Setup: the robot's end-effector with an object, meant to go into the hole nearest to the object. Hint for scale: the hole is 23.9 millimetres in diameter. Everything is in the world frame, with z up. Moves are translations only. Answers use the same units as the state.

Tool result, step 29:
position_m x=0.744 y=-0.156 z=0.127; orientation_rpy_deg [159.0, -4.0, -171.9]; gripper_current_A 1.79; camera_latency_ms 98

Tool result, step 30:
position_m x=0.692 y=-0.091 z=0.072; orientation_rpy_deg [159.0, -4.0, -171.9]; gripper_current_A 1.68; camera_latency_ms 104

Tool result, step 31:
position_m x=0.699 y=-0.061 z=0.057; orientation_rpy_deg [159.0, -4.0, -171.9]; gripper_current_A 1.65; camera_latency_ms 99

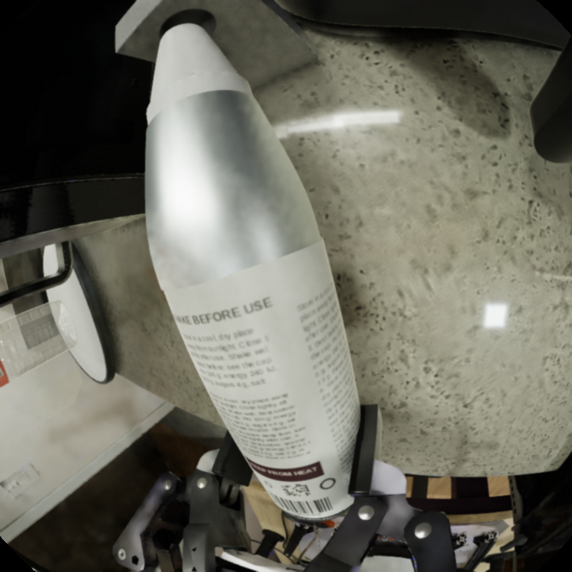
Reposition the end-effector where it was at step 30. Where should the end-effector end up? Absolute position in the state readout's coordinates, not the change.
x=0.692 y=-0.091 z=0.072
